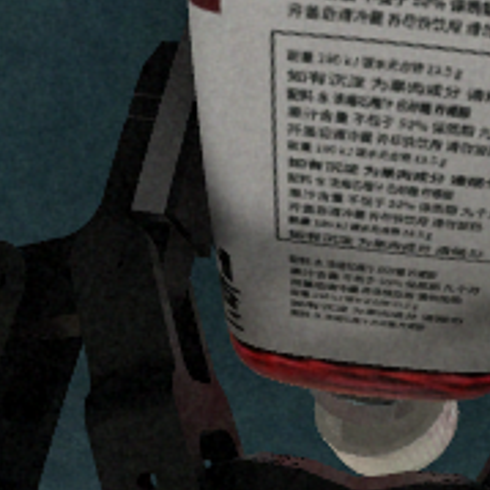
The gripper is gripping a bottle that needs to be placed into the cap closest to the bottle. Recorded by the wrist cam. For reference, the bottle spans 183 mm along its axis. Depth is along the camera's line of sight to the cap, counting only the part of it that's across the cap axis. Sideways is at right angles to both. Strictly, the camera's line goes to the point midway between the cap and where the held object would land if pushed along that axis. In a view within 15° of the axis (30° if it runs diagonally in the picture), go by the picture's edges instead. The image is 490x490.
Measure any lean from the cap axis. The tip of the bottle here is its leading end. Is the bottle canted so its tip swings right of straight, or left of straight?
Left
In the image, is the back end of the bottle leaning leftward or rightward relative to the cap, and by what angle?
Rightward, 19°
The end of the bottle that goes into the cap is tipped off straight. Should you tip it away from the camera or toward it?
toward
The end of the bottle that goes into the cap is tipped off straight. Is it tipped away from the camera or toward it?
away
